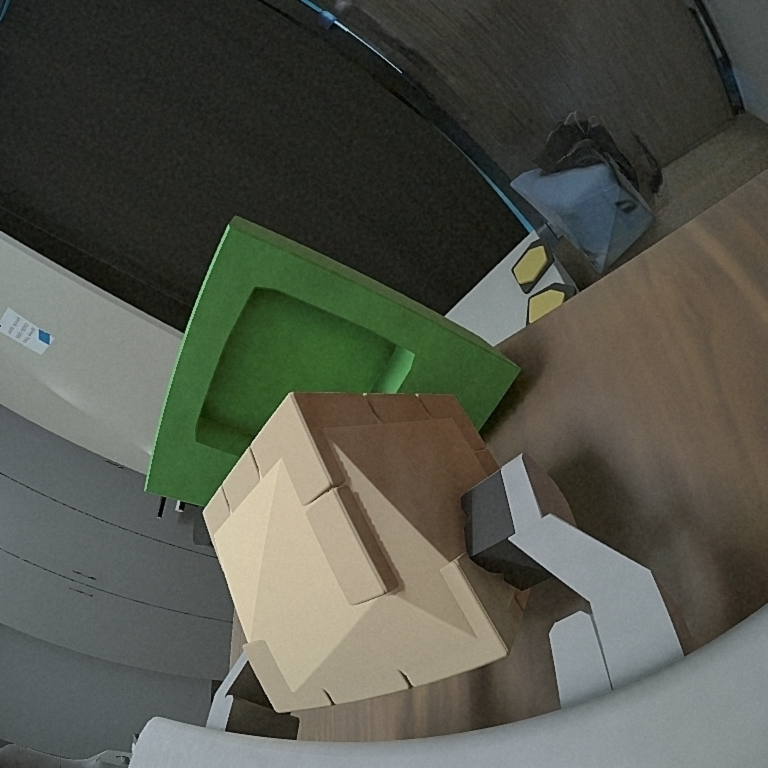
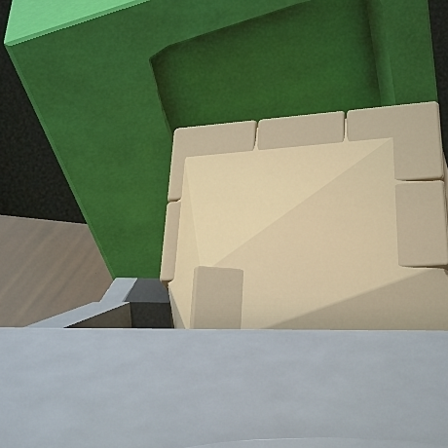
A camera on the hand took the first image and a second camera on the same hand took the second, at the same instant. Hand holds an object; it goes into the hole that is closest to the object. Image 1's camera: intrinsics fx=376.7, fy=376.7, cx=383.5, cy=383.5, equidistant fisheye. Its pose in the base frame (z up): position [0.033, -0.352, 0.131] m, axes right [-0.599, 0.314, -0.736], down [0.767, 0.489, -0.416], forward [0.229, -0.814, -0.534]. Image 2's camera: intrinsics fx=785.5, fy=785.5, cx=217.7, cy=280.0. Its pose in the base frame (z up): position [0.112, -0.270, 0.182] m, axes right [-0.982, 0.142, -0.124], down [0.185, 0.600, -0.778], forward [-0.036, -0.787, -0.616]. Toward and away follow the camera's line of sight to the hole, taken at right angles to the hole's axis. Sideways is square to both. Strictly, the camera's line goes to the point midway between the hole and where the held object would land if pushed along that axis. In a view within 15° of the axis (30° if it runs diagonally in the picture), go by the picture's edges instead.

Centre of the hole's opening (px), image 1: (302, 398)
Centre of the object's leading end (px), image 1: (326, 454)
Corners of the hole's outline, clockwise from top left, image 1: (252, 279), (420, 352), (341, 481), (190, 443)
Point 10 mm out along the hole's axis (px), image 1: (306, 415)
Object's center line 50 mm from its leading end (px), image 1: (416, 628)
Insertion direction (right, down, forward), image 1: [-0.31, -0.49, 0.81]
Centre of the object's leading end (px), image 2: (318, 184)
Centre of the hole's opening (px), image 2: (284, 123)
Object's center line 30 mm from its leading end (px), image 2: (317, 300)
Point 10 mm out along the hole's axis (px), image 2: (292, 141)
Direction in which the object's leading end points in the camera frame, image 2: [0.06, -0.91, 0.42]
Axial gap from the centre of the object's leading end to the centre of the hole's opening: 29.5 mm
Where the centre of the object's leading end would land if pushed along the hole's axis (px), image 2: (291, 128)
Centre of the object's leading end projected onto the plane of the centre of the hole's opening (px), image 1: (309, 396)
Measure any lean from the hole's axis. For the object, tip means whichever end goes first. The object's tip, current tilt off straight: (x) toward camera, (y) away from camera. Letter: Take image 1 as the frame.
x
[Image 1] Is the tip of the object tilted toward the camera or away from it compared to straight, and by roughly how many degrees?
Toward the camera, 29.0°
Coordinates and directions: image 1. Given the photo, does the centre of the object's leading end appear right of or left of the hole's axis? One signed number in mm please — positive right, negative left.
2.4
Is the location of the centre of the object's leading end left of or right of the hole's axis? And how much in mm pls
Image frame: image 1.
Right, 2.4 mm
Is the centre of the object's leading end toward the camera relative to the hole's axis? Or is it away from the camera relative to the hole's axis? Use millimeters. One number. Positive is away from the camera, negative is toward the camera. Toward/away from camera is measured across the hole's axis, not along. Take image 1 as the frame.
0.0
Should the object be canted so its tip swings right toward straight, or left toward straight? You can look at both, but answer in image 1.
Right
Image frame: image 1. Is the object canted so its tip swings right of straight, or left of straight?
Left
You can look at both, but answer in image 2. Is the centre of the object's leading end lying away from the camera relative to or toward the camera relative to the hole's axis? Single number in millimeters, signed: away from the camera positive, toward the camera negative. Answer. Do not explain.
2.1
